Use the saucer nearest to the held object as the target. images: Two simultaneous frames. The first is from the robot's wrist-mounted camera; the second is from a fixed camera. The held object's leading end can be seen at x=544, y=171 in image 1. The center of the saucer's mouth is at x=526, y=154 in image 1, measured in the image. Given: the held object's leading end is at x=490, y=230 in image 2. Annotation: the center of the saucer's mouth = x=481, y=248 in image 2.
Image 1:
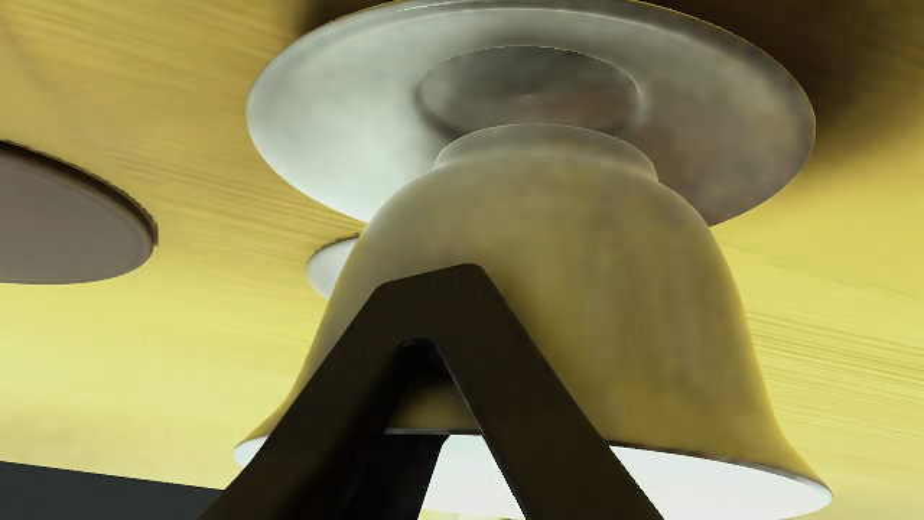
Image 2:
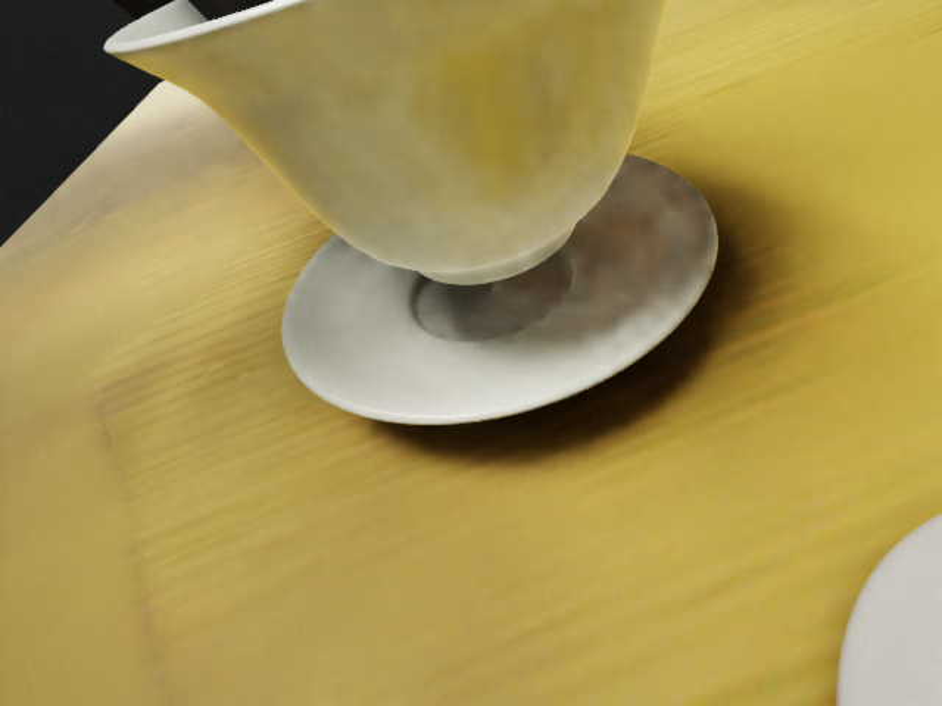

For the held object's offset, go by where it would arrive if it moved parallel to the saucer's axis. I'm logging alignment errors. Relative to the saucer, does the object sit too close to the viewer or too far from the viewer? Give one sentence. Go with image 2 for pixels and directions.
It sits too far from the viewer.
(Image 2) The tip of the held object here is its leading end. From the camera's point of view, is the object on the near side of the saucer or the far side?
The far side.
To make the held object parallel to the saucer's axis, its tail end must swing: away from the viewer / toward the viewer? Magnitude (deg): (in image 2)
away, 1°
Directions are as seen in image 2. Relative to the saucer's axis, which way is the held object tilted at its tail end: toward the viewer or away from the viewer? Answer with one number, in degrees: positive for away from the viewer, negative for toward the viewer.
-1
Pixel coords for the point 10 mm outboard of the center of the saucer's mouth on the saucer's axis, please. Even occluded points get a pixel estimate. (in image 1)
x=523, y=209
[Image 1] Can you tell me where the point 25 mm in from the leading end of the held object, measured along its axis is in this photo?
x=536, y=315
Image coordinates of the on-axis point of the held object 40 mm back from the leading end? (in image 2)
x=431, y=17
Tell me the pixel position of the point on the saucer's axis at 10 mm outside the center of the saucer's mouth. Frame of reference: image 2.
x=469, y=207
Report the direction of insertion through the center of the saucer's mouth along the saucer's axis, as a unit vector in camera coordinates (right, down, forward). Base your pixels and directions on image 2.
[0.26, 0.69, 0.67]
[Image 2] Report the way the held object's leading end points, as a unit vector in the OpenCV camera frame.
[0.26, 0.67, 0.69]
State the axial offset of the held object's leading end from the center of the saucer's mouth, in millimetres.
2.6 mm
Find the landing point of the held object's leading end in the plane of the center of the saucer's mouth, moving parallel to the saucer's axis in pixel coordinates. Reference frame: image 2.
x=493, y=241
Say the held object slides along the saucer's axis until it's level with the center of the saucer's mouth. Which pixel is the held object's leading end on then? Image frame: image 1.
x=545, y=156
